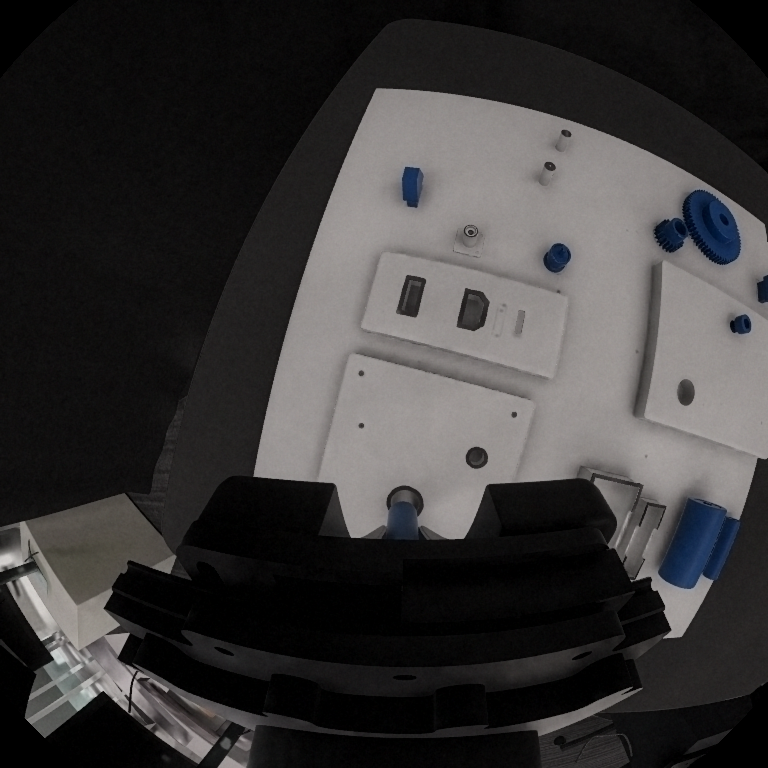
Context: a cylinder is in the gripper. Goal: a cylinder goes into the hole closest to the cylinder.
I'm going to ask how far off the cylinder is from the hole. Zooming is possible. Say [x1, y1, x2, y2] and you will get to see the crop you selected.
[360, 470, 460, 570]
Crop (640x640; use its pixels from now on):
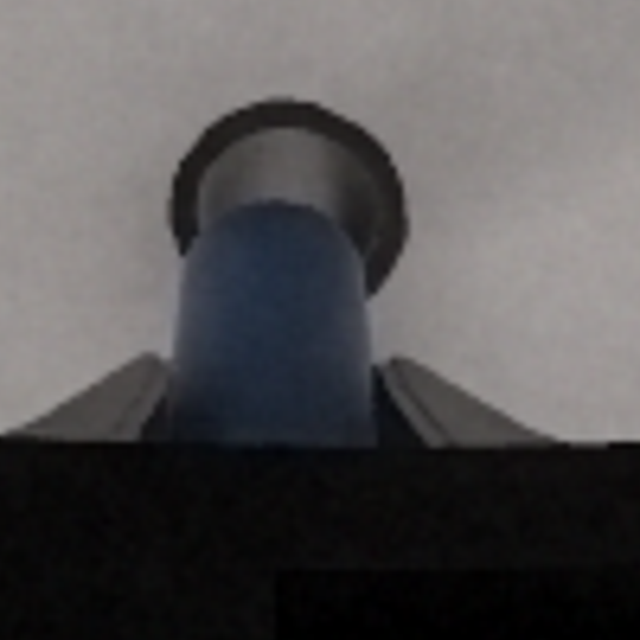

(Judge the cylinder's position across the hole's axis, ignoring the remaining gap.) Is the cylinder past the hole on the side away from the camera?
Yes

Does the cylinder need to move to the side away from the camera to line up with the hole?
No

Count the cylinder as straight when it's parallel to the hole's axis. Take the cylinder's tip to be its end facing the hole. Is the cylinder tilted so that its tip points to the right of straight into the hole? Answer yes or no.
no

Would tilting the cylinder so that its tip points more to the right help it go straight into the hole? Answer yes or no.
yes
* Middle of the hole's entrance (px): (288, 216)
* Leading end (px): (272, 283)
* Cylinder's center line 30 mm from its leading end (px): (272, 427)
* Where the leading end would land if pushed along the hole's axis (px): (283, 251)
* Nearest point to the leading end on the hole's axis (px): (277, 246)
